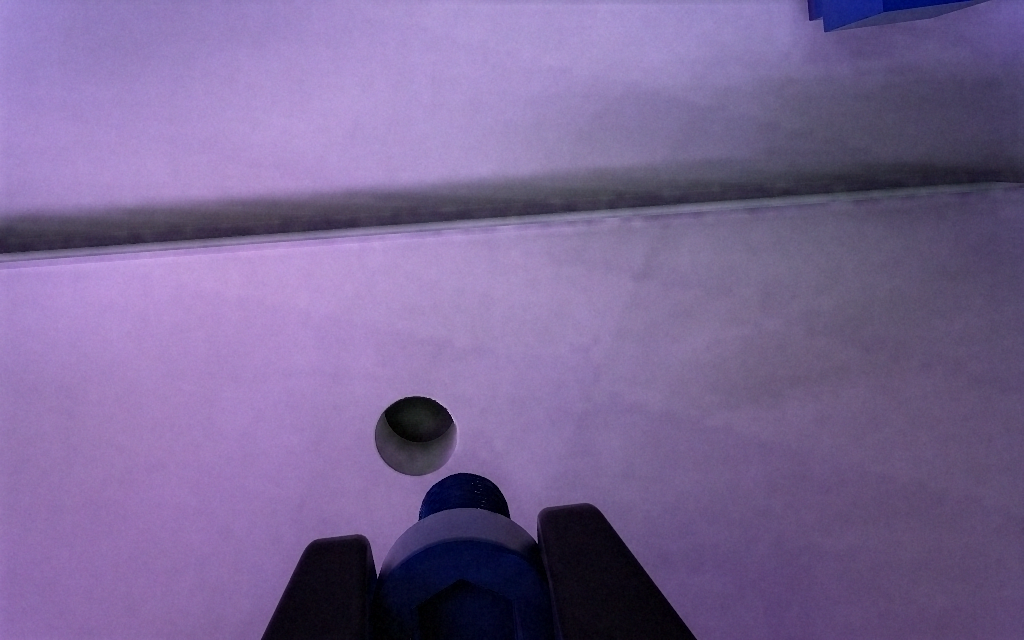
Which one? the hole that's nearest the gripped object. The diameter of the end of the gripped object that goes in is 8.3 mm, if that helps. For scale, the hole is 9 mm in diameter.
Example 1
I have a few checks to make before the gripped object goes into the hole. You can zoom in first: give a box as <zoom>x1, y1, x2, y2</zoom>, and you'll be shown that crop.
<zoom>300, 240, 700, 640</zoom>
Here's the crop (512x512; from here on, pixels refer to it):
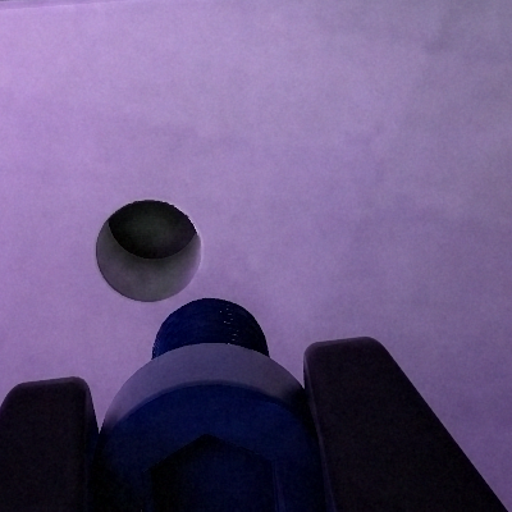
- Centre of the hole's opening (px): (148,251)
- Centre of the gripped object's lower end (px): (210,352)
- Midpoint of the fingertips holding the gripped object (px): (183,414)
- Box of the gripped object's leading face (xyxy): [153, 296, 267, 408]
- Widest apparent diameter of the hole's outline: 104 px
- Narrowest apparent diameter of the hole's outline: 99 px
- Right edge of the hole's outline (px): (200,253)
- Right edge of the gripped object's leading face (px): (267,354)
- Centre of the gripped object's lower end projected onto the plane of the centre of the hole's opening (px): (207,268)
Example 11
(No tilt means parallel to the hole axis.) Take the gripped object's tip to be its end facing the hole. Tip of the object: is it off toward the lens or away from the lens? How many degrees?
Away from the lens, 4°
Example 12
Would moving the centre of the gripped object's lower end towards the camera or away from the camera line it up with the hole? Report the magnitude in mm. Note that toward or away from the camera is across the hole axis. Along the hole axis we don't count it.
Towards, 1 mm
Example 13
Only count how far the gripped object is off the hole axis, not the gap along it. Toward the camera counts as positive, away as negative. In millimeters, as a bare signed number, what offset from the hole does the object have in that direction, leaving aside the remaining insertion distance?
-1
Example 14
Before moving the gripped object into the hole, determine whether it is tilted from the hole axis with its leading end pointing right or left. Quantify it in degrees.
Right, 1°
